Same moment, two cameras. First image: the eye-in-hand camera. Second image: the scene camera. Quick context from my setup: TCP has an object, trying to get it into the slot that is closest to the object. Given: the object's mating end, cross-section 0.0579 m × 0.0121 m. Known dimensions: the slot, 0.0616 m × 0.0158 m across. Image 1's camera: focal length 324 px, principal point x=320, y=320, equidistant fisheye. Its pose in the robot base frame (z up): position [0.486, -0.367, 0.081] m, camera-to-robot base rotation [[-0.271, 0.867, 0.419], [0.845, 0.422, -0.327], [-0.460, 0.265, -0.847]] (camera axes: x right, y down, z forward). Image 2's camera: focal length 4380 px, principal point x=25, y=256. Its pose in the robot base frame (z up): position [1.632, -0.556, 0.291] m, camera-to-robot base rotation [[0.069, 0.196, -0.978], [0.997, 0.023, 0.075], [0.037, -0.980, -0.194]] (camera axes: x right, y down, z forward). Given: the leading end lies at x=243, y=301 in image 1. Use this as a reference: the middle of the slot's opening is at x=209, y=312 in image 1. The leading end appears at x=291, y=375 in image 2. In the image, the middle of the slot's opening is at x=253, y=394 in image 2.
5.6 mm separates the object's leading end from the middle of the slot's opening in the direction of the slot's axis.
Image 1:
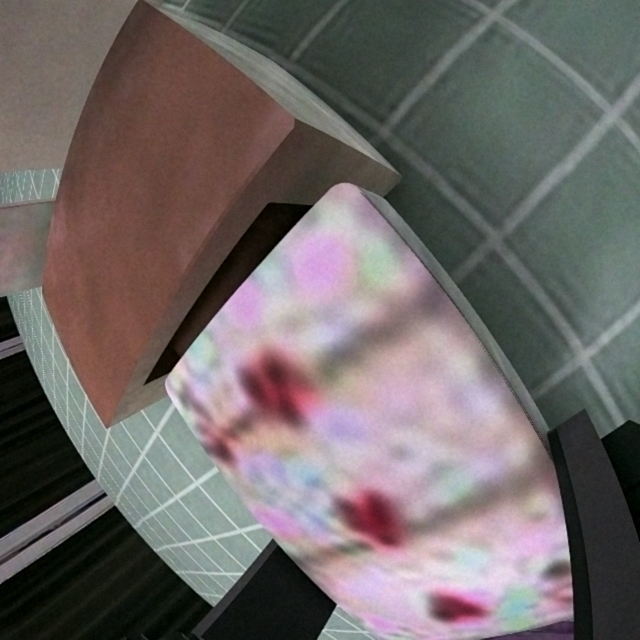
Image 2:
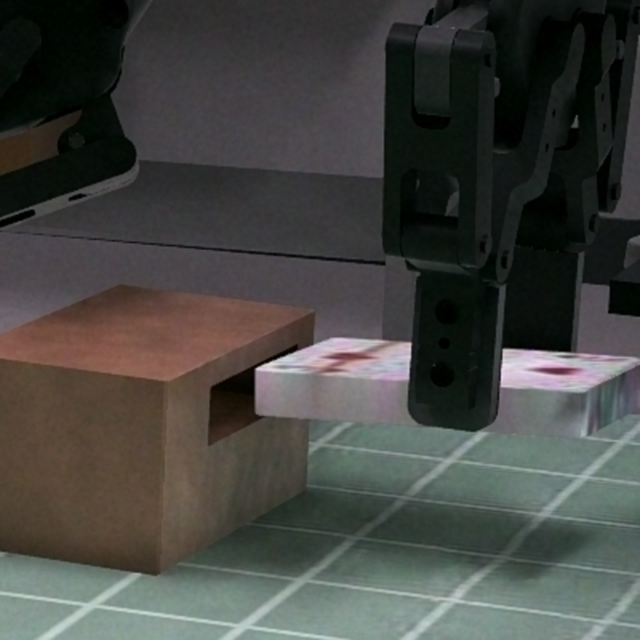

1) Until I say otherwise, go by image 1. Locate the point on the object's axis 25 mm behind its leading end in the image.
x=325, y=419
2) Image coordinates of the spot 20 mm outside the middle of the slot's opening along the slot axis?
x=264, y=388
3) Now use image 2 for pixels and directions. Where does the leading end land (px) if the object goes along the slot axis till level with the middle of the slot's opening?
x=272, y=372
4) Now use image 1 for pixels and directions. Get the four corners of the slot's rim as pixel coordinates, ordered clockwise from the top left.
x=268, y=202, x=320, y=205, x=185, y=365, x=142, y=386
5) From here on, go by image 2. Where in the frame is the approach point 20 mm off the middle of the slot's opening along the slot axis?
x=325, y=403
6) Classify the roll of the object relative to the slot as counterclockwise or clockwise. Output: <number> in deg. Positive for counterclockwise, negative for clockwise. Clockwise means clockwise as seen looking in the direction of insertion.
-2
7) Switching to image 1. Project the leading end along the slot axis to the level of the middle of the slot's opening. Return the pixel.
x=225, y=277
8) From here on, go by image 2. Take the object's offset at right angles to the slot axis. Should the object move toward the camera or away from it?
toward
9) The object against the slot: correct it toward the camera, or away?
toward the camera
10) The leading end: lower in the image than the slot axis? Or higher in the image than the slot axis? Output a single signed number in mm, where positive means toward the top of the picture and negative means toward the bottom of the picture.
6
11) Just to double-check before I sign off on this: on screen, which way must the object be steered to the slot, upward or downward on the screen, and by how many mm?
Downward, 6 mm
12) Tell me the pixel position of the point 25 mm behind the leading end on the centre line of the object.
x=380, y=381
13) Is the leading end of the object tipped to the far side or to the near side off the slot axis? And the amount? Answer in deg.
0°
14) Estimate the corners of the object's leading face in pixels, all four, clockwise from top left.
x=252, y=368, x=329, y=336, x=329, y=381, x=252, y=414
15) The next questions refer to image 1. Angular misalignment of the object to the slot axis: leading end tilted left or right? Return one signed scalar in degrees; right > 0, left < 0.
2
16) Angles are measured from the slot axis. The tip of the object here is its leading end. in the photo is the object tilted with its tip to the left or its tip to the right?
right
